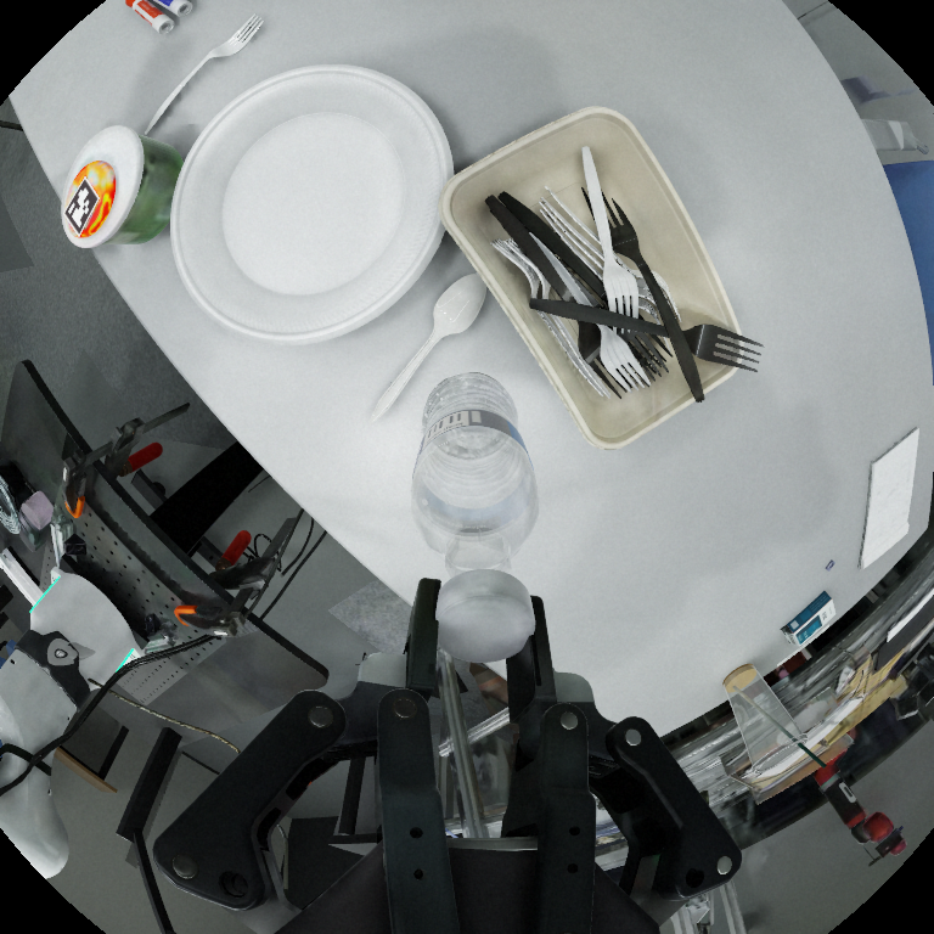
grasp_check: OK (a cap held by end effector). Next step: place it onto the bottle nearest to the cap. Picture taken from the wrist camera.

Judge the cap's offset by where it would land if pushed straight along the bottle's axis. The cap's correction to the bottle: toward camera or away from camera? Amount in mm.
Away from camera, 6.2 mm.

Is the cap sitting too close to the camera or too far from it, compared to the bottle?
Too close

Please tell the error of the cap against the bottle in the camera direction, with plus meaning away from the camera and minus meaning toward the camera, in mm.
-6.2 mm
